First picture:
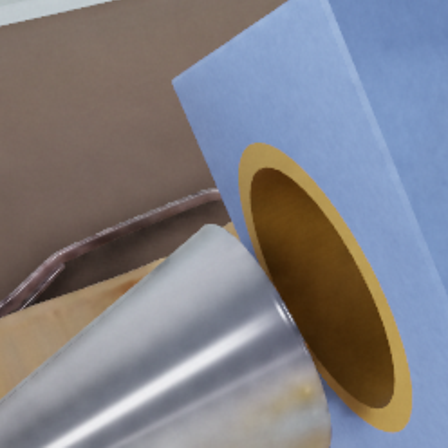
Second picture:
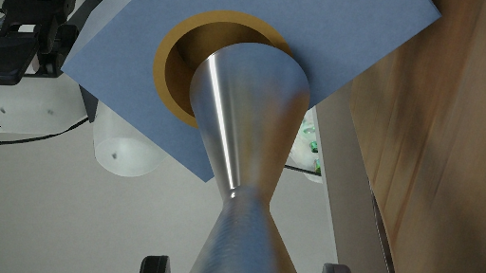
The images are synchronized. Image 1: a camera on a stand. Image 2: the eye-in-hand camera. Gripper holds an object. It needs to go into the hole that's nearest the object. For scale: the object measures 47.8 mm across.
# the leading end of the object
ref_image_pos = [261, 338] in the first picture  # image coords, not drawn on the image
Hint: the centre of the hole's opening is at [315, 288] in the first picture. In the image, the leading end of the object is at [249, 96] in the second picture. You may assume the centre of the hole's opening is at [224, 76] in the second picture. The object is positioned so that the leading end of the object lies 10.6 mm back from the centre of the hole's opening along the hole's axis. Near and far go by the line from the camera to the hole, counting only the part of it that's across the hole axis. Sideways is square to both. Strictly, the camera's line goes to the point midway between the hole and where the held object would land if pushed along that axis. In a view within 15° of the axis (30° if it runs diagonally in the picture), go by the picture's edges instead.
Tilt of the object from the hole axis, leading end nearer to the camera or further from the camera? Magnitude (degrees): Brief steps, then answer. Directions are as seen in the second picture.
If it were straight, the object would be seen about 33° from end-on
It's seen about 32° from end-on
Its back end leans 33 - 32 = 1° nearer to the camera, so its leading end points further from the camera
=> 1 degree further
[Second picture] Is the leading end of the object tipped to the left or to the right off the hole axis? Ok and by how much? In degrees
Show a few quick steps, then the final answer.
Leading end at [249, 96]
50 mm back along its center line: [246, 178]
If it were straight, that would be at [250, 180]
The difference has a component of 3.9 px to the left
At about 3.09 px/mm, that's 3.9 / 3.09 = 1.3 mm
Its back end leans asin(1.3 / 50) = 1° that way, so its leading end points to the right
=> 1 degree right
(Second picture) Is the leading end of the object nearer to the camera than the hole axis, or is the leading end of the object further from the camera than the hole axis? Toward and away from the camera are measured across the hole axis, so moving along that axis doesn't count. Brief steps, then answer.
The second picture: leading end at [249, 96], hole at [224, 76]
The first picture: leading end at [261, 338], hole at [315, 288]
Let g be the gap along the axis, d the offset away from the second picture's camera, and s the offset to the right in the second picture
s ≈ 10.3 mm
In the second picture it looks 7.2 mm out along the axis: 0.51 g + 0.86 d - 0.04 s = 7.2
In the first picture it looks 13.1 mm out along the axis: 0.95 g + 0.16 d + 0.26 s = 13.1
Solving: g = 10.5 mm, d = 2.6 mm
=> further
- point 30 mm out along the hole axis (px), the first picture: [160, 375]
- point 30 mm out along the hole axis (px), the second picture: [222, 119]
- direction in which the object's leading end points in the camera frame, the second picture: [0.03, -0.59, 0.81]
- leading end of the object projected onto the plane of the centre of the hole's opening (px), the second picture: [249, 82]
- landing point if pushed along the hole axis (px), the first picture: [309, 310]
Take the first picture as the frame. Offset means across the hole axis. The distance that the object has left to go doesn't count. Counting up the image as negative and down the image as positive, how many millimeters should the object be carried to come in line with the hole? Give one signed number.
-3.0 mm
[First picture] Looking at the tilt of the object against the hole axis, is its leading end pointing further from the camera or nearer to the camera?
further
